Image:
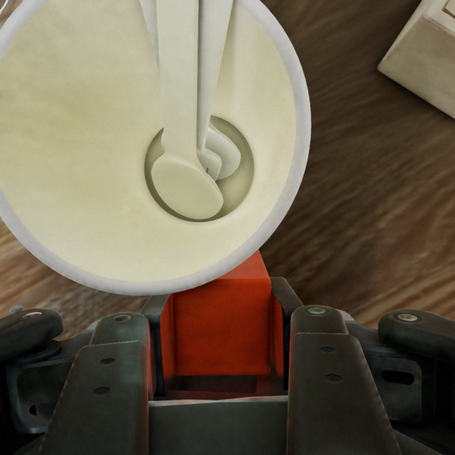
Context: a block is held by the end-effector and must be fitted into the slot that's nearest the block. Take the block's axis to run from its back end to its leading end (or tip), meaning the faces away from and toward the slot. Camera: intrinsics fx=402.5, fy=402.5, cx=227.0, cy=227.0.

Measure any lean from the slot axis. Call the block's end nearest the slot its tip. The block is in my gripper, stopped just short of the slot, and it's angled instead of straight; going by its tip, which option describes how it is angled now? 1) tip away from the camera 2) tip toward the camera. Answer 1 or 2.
1

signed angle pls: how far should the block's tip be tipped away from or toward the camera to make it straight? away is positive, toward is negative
-5°

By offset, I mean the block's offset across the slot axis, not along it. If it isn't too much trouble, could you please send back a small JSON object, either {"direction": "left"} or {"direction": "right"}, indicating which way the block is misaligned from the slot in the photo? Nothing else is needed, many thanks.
{"direction": "right"}

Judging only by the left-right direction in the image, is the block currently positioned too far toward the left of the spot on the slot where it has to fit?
No

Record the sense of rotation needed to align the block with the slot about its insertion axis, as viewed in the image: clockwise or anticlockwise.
clockwise

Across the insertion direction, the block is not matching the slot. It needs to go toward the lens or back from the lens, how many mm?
Toward the lens, 2 mm.
